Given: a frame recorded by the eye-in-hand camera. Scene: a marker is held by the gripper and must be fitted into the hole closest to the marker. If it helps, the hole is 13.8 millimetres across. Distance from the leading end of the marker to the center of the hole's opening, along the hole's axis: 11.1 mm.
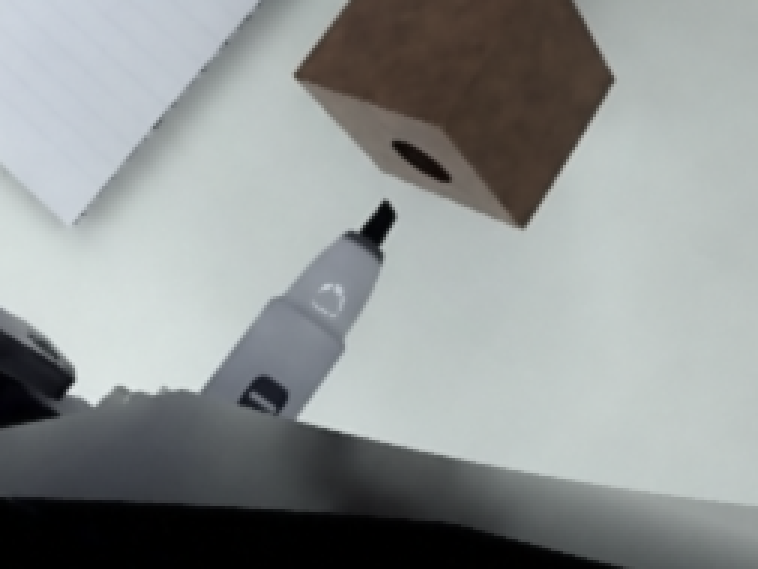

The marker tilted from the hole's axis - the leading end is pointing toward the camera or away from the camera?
Away
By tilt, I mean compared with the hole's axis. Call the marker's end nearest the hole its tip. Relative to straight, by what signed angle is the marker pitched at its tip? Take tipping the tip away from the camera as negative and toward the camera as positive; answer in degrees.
-5.1°
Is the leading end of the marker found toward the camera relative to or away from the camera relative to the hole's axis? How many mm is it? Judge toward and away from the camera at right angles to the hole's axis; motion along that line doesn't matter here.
Can't tell exactly from this view: somewhere between 11 mm toward and 0 mm. I'd look again from closer, or from another side.
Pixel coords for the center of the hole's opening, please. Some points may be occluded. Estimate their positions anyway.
(421,161)
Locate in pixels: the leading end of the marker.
(392,206)
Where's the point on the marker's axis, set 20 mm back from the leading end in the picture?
(330,292)
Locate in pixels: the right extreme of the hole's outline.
(451,181)
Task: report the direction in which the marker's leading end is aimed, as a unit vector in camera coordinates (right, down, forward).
[0.58, -0.74, 0.34]
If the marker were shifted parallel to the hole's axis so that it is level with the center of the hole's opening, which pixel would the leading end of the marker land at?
(425,158)
